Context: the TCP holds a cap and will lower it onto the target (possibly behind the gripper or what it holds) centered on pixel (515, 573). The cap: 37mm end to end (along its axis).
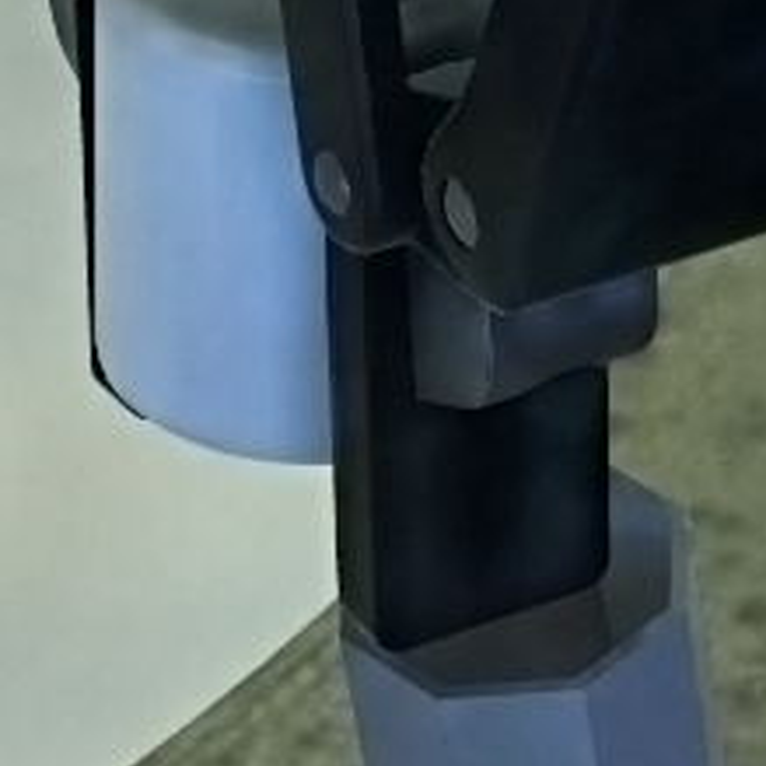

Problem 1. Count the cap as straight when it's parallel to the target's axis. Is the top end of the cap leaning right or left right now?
Right

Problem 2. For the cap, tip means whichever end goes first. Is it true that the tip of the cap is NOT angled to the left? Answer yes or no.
no

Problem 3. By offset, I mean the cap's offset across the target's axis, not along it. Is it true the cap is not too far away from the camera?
No

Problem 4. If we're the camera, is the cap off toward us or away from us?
away from us

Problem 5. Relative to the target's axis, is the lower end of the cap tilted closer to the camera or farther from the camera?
closer

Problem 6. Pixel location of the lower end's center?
x=313, y=362

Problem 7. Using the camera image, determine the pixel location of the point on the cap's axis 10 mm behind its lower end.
x=312, y=253

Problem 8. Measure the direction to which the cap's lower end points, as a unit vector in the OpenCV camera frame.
[-0.06, 0.85, 0.52]

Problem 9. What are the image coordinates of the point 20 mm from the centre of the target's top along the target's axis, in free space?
x=483, y=388

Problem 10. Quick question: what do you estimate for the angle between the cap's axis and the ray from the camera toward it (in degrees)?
60°

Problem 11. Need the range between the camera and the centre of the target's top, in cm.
54.8 cm

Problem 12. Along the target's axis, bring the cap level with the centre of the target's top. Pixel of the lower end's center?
x=341, y=506
